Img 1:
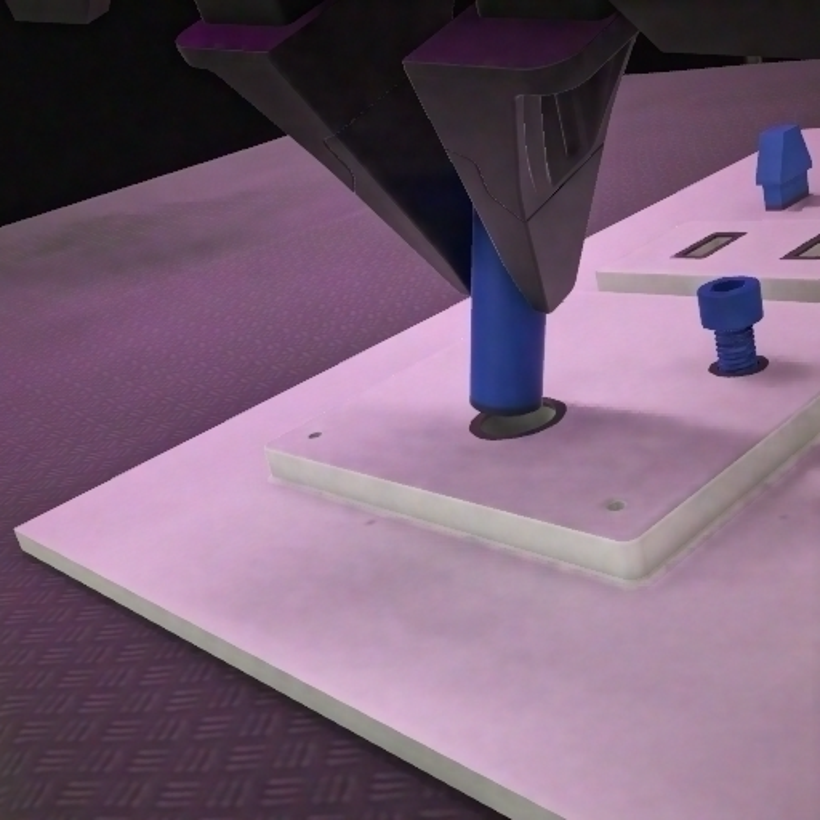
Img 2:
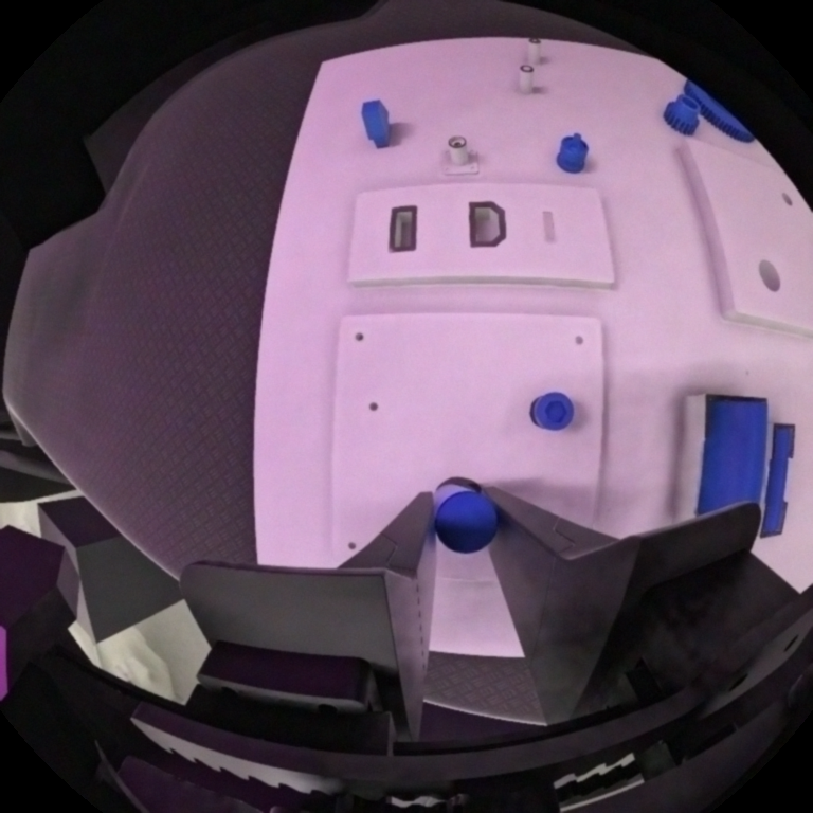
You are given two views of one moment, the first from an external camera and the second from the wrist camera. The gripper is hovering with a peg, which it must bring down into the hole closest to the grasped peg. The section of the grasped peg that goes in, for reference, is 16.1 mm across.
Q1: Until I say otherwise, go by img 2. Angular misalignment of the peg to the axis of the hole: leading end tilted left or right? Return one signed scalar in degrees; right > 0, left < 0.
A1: -9.7
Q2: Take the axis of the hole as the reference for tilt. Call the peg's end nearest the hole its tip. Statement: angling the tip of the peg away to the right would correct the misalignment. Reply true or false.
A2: true
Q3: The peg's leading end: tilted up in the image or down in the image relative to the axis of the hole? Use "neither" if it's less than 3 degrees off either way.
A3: down
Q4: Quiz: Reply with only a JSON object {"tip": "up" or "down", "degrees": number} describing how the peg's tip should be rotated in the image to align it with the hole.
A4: {"tip": "up", "degrees": 8.9}
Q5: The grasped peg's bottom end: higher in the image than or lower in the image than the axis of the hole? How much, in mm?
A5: higher, 0.5 mm
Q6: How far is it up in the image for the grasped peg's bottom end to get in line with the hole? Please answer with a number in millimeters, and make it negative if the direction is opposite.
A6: -0.5
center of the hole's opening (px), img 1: (517, 417)
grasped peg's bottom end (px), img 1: (505, 404)
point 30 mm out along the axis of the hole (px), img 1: (488, 289)
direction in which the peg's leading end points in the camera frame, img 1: [0.01, 0.93, 0.37]
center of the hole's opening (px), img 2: (459, 504)
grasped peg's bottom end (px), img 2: (451, 504)
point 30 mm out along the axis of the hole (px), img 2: (452, 527)
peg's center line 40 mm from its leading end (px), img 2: (462, 518)
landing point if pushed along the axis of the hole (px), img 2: (451, 503)
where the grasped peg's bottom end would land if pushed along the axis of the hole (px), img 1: (508, 415)
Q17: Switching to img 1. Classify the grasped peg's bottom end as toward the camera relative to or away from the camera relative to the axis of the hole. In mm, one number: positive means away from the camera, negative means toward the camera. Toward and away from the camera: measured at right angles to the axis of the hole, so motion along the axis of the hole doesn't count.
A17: 2.6
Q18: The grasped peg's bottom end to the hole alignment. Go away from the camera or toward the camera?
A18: toward
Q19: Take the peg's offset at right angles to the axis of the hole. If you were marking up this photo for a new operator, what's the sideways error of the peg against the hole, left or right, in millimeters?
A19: Left, 1.9 mm
